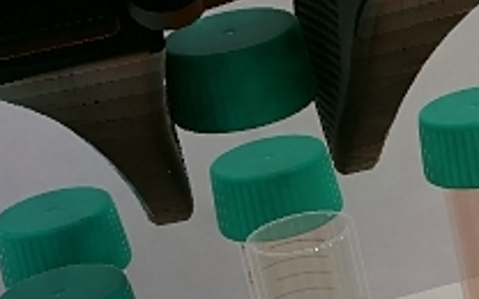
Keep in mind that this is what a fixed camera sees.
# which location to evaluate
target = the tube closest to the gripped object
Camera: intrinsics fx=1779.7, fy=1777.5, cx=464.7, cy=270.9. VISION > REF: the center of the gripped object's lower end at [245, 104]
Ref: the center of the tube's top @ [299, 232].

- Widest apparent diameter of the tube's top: 110 px
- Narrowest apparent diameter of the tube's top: 40 px
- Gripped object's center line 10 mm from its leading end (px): [230, 38]
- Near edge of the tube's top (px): [304, 253]
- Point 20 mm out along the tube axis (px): [270, 106]
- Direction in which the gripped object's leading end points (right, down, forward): [0.15, 0.88, 0.45]
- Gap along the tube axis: 0.0211 m
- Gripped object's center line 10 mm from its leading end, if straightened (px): [229, 37]
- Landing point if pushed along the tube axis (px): [277, 237]
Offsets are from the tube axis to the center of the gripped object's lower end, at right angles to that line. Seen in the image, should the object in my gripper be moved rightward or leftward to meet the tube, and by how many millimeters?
Rightward, 3.4 mm
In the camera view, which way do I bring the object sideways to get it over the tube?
To the right
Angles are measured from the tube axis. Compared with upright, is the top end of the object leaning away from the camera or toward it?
toward
